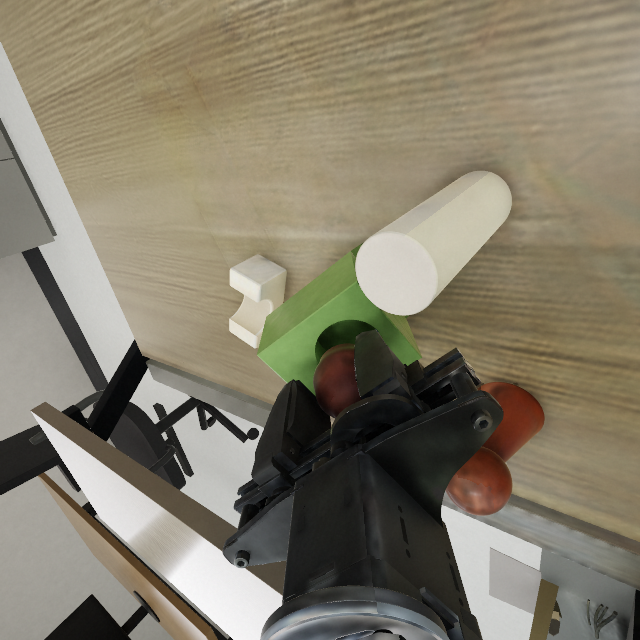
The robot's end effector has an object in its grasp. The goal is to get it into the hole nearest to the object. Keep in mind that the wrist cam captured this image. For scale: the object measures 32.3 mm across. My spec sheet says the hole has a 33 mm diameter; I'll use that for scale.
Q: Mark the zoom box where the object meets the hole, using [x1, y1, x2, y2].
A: [290, 270, 430, 410]
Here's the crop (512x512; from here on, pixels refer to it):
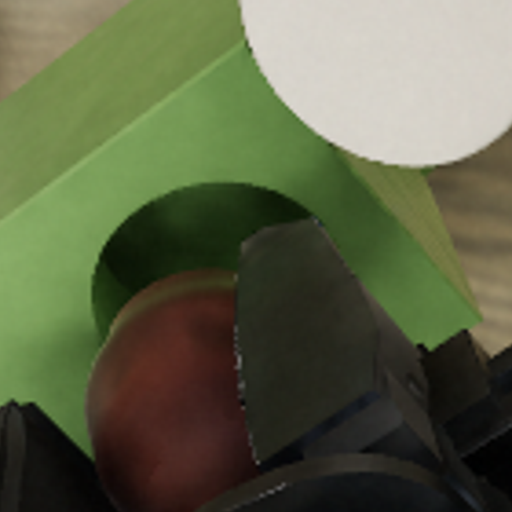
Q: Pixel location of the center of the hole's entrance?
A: (218, 294)
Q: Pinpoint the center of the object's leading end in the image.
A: (202, 346)
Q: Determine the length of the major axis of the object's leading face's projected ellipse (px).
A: 200 px
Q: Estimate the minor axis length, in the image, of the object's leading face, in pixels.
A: 153 px
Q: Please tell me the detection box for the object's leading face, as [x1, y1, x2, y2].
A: [103, 266, 301, 421]
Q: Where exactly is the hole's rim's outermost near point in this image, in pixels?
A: (206, 182)
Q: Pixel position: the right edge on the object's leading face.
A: (301, 331)
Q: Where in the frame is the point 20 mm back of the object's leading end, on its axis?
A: (225, 453)
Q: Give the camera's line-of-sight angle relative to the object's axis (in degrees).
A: 40 degrees
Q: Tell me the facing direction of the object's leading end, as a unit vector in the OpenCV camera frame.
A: [-0.08, -0.55, 0.83]
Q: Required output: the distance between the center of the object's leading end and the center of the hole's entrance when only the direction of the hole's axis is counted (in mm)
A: 1.9 mm
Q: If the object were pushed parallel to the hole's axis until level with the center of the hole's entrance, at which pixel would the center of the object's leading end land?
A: (201, 338)
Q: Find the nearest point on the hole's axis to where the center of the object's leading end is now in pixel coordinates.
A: (219, 302)
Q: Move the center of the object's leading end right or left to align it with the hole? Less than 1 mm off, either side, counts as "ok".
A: right
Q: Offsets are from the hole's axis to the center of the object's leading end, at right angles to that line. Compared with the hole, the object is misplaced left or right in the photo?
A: Left
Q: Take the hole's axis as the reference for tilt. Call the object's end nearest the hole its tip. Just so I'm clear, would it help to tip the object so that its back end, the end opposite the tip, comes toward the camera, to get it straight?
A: Yes
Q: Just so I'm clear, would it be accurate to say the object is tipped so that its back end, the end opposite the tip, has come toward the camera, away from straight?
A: No
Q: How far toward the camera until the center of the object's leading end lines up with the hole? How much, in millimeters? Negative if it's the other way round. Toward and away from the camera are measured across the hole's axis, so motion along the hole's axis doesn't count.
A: 6.5
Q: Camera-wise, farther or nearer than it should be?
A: Farther
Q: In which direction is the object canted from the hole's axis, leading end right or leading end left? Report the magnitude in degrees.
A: left, 4 degrees
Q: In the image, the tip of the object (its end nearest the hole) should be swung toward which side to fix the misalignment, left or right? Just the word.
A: right
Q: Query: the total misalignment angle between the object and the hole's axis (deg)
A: 7 degrees
